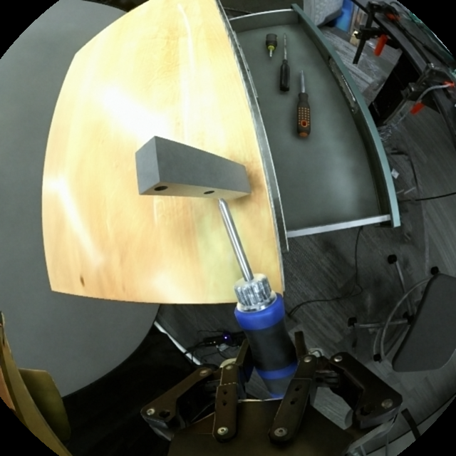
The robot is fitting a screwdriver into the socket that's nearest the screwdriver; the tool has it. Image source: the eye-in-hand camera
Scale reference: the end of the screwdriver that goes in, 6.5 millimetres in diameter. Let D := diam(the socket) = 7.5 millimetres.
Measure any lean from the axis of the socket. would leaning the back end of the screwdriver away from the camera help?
no

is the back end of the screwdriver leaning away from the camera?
yes

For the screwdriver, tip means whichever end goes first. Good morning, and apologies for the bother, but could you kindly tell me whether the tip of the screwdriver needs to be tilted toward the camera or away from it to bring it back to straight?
Away

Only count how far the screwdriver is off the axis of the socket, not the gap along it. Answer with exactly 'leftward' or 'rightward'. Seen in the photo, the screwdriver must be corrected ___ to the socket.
leftward

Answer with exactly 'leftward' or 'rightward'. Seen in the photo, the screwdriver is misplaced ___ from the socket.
rightward

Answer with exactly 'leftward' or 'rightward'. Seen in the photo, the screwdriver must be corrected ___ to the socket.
leftward

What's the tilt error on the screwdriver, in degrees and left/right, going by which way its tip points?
7° left
